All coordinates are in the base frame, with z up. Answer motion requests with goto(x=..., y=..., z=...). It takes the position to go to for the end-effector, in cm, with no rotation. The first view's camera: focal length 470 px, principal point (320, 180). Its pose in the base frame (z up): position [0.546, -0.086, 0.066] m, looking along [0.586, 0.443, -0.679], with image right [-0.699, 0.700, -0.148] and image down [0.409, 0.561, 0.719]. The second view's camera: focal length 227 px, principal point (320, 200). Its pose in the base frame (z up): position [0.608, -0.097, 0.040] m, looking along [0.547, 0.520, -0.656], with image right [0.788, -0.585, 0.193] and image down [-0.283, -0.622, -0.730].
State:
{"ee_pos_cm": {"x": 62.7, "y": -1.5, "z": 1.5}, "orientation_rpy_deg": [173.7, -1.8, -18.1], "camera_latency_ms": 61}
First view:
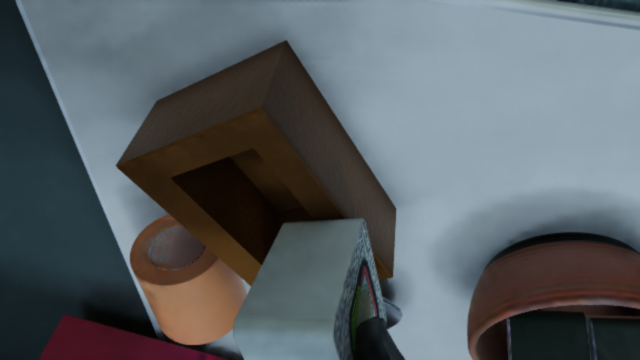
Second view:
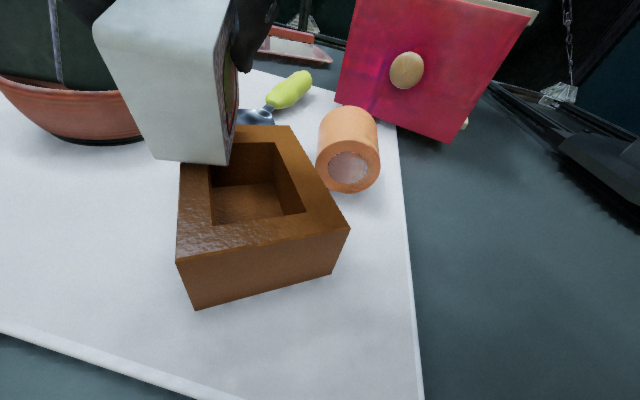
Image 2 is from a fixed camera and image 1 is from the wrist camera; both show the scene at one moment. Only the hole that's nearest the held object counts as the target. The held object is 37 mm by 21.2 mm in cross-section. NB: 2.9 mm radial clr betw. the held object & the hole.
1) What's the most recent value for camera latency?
61 ms
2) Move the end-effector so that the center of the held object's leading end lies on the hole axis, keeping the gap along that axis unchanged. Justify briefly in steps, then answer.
Now at {"x": 62.7, "y": -1.5, "z": 1.5}
Move by {"x": 0.7, "y": -2.4, "z": 0.0}
x: 62.7 + 0.7 = 63.4
y: -1.5 - 2.4 = -3.9
z: 1.5 + 0.0 = 1.5
Answer: goto(x=63.4, y=-3.9, z=1.5)
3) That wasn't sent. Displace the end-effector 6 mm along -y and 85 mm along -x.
goto(x=54.2, y=-2.1, z=1.5)
